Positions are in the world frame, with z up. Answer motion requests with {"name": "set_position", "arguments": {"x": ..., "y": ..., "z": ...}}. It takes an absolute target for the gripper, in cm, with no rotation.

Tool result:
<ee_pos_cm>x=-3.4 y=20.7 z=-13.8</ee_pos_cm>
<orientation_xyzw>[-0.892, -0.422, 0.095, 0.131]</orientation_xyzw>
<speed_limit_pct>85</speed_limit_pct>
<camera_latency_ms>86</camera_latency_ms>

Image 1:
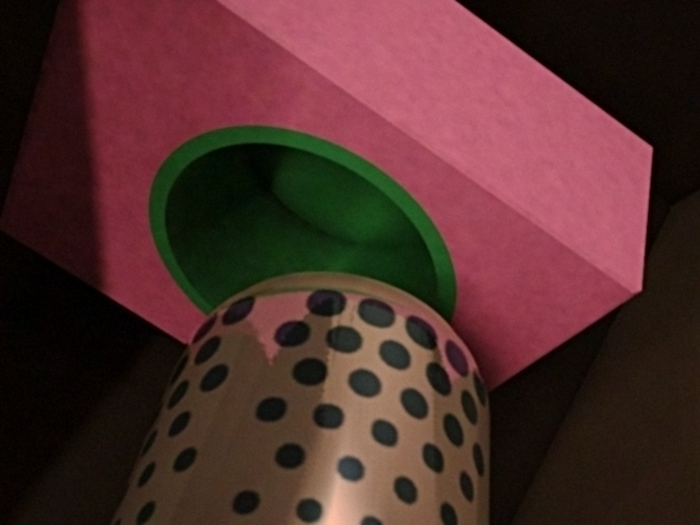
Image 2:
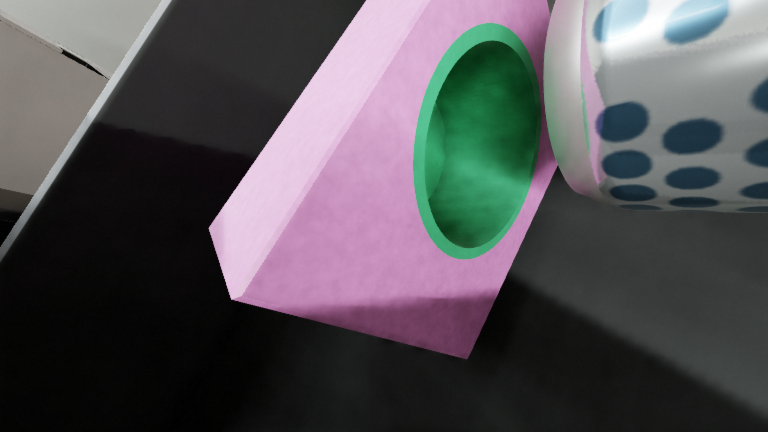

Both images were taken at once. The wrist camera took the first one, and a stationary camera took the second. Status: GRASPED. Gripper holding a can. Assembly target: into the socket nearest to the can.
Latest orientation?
[-0.892, -0.422, 0.095, 0.131]
